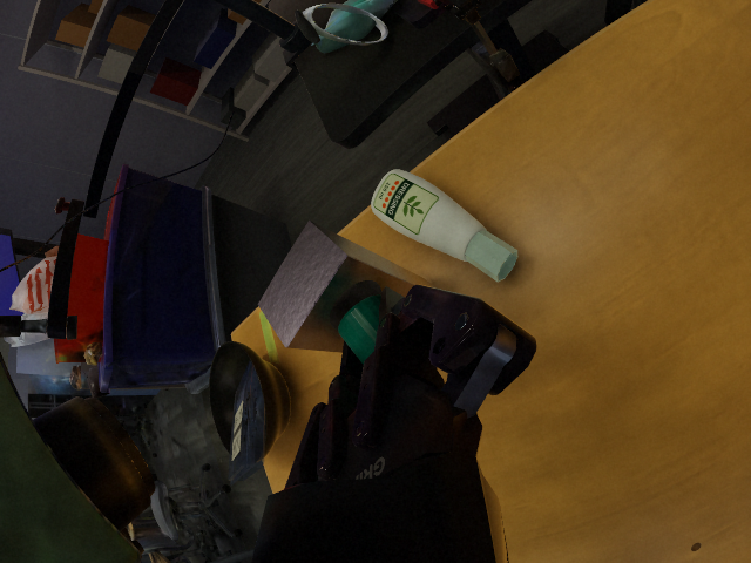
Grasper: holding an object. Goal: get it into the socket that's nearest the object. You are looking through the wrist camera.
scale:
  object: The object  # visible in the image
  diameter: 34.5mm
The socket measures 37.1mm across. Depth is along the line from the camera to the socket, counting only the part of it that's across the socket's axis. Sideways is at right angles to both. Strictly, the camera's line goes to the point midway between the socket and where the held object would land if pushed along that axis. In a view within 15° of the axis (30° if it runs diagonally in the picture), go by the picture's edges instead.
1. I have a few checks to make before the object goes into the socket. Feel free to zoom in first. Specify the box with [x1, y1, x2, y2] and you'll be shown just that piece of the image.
[310, 260, 430, 380]
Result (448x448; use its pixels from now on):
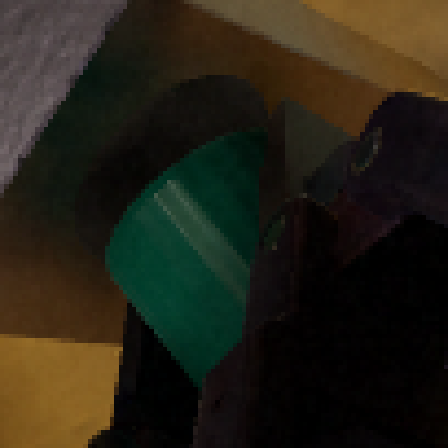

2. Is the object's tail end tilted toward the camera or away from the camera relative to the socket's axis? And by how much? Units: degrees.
Away, 10°
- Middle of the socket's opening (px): [174, 172]
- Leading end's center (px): [193, 202]
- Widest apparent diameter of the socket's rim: 236 px
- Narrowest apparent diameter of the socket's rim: 134 px
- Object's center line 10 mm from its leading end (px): [231, 248]
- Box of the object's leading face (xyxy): [101, 122, 281, 275]
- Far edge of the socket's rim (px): [217, 217]
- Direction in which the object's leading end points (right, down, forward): [-0.59, -0.68, 0.44]
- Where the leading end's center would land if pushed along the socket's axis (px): [174, 182]
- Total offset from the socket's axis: 2.1 mm
